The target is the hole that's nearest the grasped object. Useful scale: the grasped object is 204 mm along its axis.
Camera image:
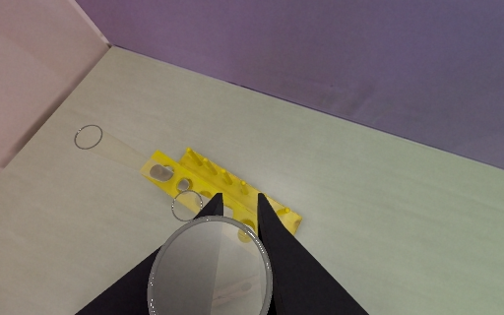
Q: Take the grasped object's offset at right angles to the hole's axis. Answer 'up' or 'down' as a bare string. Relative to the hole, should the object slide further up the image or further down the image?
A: up
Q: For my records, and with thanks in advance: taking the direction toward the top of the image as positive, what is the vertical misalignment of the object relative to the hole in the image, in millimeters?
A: -5.4 mm
